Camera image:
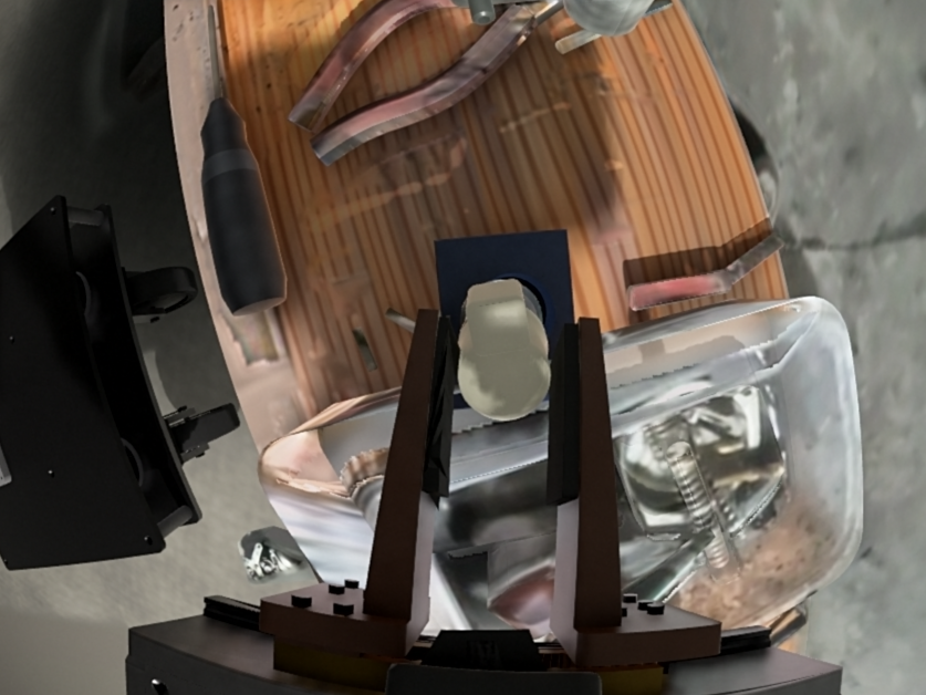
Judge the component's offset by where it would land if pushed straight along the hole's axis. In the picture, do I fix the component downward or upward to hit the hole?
Fix it upward in the picture.

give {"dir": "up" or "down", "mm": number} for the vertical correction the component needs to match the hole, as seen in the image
{"dir": "up", "mm": 1}

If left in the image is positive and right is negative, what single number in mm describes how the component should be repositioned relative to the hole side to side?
-4 mm

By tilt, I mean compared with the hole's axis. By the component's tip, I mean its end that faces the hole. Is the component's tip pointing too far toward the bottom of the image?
No

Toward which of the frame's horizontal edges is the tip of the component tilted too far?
Toward the top edge
